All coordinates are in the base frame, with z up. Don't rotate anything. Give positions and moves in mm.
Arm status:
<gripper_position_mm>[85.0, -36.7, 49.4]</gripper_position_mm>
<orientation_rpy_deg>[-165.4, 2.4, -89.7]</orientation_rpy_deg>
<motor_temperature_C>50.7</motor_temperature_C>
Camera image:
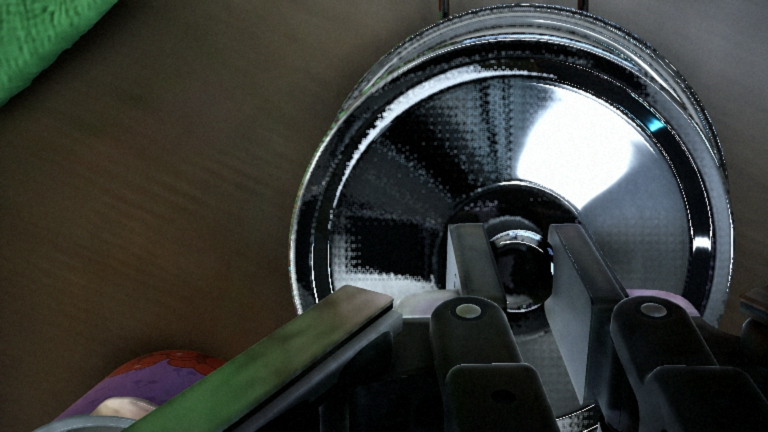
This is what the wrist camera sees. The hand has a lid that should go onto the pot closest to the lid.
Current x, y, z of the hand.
[85.0, -36.7, 49.4]

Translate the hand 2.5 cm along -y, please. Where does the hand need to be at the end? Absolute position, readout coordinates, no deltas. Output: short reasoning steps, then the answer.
Now at [85.0, -36.7, 49.4]
Move by [0.0, -25.0, 0.0]
x: 85.0 + 0.0 = 85.0
y: -36.7 - 25.0 = -61.7
z: 49.4 + 0.0 = 49.4
So: [85.0, -61.7, 49.4]

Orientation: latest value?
[-165.4, 2.4, -89.7]
